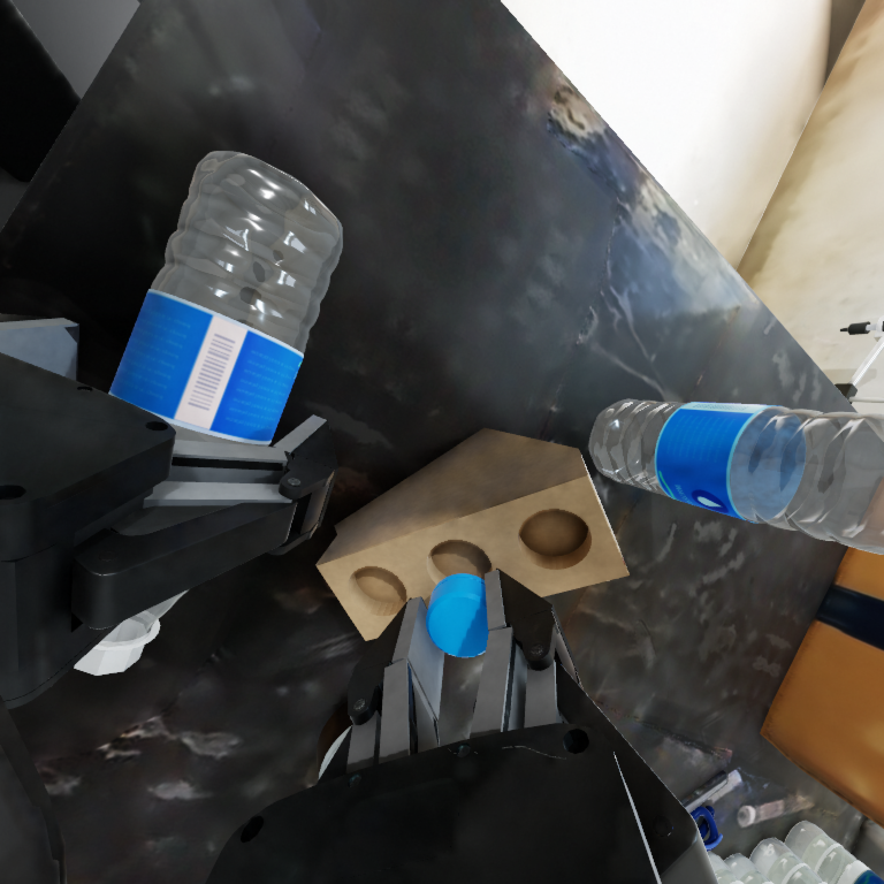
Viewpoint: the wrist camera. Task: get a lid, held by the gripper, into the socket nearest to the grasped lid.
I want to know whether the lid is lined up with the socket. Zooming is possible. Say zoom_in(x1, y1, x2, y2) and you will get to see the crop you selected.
zoom_in(380, 520, 520, 660)
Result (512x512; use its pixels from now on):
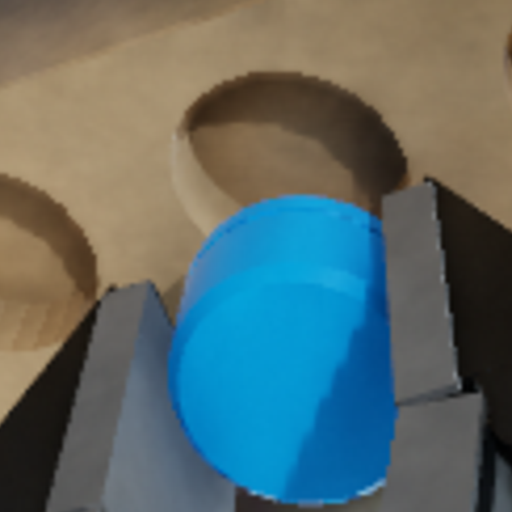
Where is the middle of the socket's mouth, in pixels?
(288, 175)
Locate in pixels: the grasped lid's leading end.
(307, 309)
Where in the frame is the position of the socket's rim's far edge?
(270, 269)
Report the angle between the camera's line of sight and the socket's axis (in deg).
39°
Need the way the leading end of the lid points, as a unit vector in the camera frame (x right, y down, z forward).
[0.12, -0.19, 0.97]
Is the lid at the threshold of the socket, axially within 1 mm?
no
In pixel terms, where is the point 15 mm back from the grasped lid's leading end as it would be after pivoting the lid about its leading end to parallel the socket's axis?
(290, 409)
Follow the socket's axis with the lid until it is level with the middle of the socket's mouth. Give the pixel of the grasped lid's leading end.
(321, 229)
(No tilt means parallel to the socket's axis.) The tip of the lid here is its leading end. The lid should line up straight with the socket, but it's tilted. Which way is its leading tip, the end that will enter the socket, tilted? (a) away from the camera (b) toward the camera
a
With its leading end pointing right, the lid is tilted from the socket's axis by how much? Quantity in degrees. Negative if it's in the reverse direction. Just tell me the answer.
-2
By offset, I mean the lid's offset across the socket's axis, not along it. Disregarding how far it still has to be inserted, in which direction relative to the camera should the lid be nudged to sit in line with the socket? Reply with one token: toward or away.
toward
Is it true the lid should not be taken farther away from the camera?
Yes
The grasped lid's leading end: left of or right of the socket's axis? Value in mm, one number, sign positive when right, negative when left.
5.5
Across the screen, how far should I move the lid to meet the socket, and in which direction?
5.5 mm to the left
